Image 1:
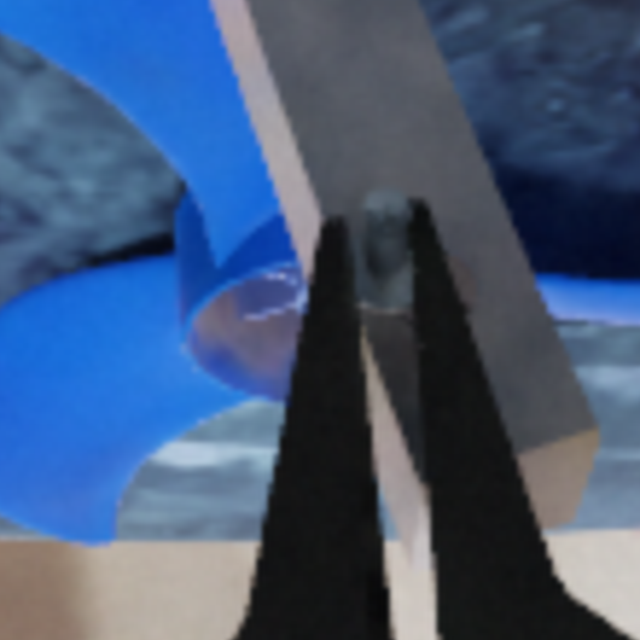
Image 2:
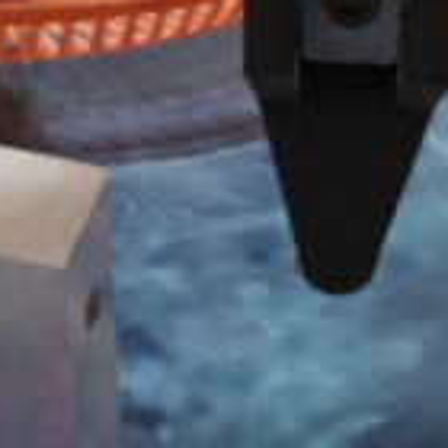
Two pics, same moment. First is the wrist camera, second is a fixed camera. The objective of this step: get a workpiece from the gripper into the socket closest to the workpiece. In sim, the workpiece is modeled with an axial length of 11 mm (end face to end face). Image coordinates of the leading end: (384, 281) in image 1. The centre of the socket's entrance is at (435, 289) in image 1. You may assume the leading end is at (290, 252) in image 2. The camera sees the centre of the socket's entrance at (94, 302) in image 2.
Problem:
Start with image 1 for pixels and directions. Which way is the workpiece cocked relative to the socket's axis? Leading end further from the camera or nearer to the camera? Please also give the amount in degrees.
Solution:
nearer, 2°

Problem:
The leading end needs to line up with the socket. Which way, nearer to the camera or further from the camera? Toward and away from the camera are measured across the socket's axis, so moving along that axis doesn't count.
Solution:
further

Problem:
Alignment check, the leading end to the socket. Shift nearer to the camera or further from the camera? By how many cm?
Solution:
further, 1.0 cm

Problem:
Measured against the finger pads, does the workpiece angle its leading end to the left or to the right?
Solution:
left

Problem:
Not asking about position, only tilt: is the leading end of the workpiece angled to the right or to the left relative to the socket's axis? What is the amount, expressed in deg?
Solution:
0°
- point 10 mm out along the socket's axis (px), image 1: (439, 235)
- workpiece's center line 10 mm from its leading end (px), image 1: (387, 212)
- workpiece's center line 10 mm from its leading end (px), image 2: (372, 271)
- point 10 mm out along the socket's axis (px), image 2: (175, 319)
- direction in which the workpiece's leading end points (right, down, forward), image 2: [-0.97, -0.23, 0.02]
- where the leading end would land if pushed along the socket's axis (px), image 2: (112, 215)
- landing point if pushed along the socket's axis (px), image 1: (381, 398)

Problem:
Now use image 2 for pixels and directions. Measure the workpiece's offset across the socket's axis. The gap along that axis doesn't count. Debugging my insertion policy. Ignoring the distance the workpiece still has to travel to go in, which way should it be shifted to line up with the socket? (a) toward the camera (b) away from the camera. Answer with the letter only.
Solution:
b

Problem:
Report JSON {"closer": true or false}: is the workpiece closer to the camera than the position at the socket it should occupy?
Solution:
{"closer": true}
